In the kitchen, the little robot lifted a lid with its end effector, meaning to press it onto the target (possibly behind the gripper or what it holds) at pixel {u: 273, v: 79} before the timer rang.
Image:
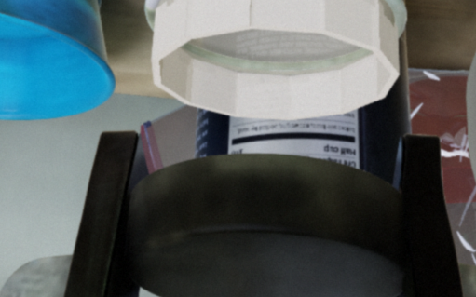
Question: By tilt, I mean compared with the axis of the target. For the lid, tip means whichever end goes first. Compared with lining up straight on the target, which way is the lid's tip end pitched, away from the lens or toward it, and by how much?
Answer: Away from the lens, 8.9°

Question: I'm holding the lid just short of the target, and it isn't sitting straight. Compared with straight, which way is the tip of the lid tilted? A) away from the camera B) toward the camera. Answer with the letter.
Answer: A

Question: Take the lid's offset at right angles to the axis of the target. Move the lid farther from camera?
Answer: No

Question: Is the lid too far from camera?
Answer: Yes

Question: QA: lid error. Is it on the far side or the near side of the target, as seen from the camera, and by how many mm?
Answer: Far side, 11.5 mm
